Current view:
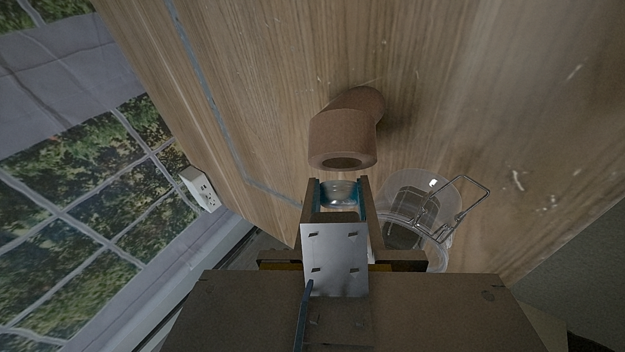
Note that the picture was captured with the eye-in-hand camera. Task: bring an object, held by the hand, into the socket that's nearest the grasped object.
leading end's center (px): (338, 184)
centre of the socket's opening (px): (341, 163)
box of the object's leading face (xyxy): [319, 179, 357, 188]
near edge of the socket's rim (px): (341, 157)
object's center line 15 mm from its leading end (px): (338, 201)
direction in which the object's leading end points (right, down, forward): [0.01, -0.97, 0.26]
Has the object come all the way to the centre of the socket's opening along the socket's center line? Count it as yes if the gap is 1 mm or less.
no
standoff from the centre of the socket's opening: 18 mm
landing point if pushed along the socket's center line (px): (338, 164)
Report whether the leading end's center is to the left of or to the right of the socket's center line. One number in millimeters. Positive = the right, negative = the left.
-3
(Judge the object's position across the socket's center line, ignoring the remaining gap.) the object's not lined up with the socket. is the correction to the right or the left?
to the right
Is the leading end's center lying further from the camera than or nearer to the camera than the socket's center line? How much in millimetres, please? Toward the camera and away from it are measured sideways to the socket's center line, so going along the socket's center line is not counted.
Unclear from this view: somewhere between 6 mm nearer and 7 mm further. I'd look again from closer, or from another side.
